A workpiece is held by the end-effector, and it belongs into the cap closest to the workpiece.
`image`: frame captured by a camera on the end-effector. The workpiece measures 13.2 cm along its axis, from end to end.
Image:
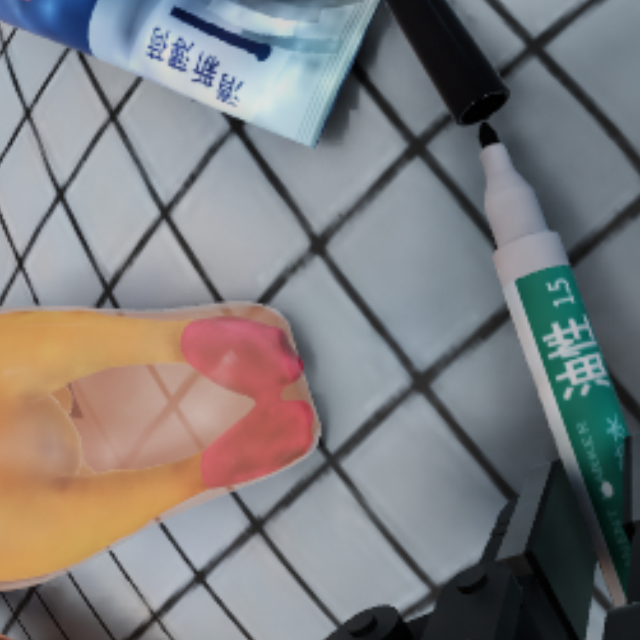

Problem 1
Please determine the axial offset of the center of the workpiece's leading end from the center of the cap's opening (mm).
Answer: 4.0 mm
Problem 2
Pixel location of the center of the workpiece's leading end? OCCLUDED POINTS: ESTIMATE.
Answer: (483, 124)
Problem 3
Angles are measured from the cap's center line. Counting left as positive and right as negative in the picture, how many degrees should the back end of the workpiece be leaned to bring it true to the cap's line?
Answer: -11°
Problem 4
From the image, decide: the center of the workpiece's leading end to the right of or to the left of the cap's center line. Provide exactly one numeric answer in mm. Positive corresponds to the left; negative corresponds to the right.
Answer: 2.1
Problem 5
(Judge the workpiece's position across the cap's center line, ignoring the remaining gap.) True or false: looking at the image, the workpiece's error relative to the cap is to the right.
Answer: False
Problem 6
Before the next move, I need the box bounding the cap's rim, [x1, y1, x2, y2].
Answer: [461, 92, 505, 123]
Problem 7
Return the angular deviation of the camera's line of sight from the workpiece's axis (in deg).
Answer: 62°
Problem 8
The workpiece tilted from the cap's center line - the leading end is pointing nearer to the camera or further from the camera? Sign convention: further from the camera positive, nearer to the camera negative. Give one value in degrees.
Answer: 9
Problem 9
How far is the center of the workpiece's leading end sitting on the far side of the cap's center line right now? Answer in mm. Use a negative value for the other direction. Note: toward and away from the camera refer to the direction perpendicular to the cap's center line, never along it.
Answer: -2.1
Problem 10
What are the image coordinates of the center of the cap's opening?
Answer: (483, 108)
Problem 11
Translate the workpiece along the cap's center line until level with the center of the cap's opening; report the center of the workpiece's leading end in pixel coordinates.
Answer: (474, 110)
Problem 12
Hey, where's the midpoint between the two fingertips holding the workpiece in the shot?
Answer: (610, 502)
